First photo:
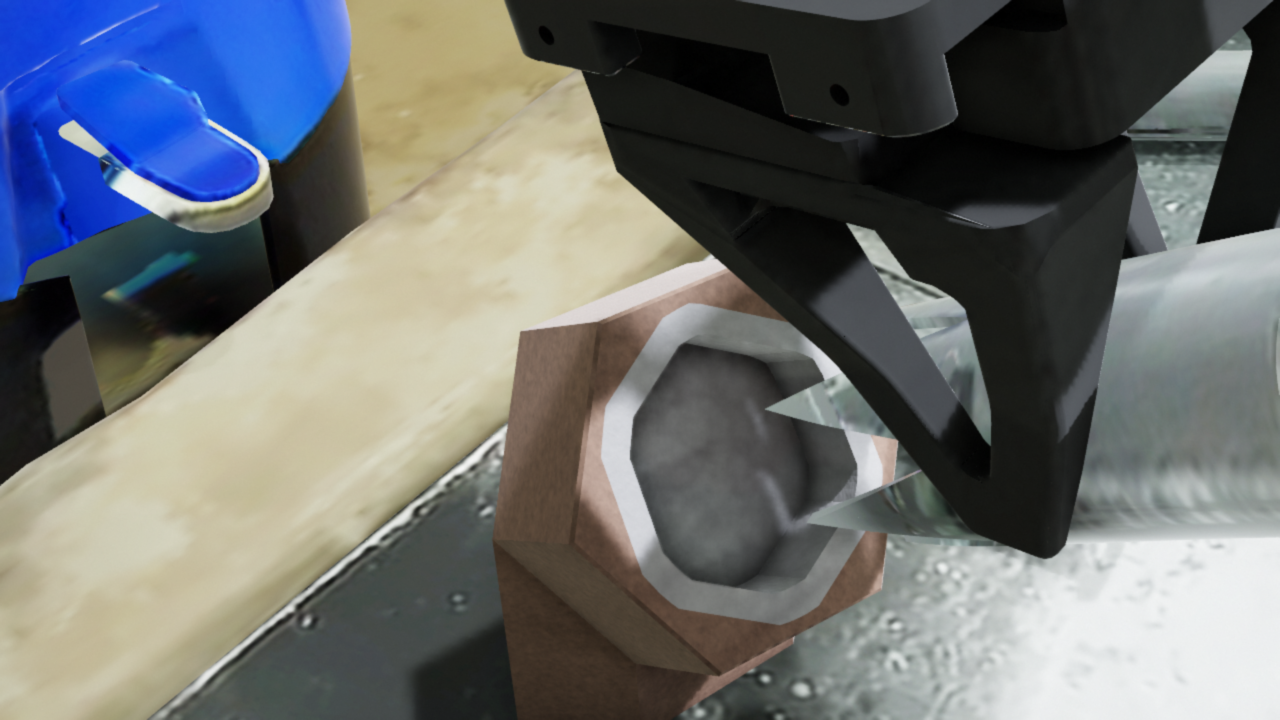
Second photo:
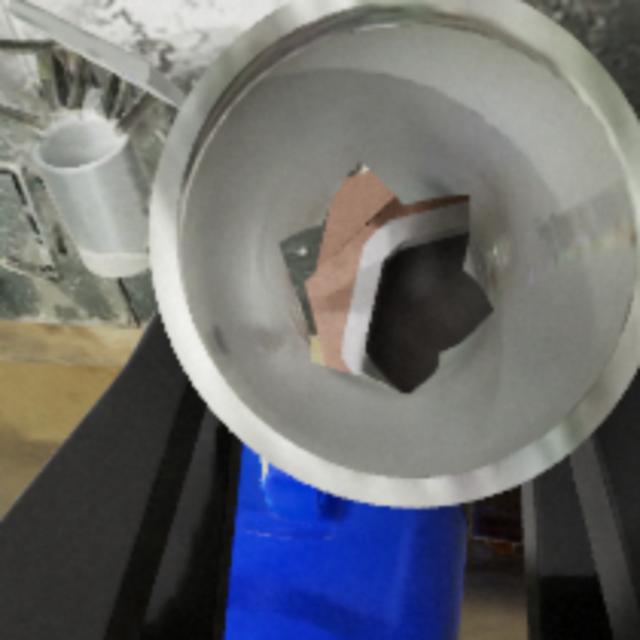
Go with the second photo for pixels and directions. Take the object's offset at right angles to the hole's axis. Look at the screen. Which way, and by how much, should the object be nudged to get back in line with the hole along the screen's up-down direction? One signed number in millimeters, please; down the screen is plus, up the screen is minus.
+7.5 mm
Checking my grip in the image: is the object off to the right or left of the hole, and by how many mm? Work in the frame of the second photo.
Left, 17.4 mm
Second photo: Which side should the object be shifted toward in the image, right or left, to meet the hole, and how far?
Right, 17.4 mm
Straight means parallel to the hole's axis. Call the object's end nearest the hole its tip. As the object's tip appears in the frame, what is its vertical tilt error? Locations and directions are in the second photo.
Tip tilted up
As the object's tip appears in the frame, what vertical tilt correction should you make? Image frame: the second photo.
Tip tilted down
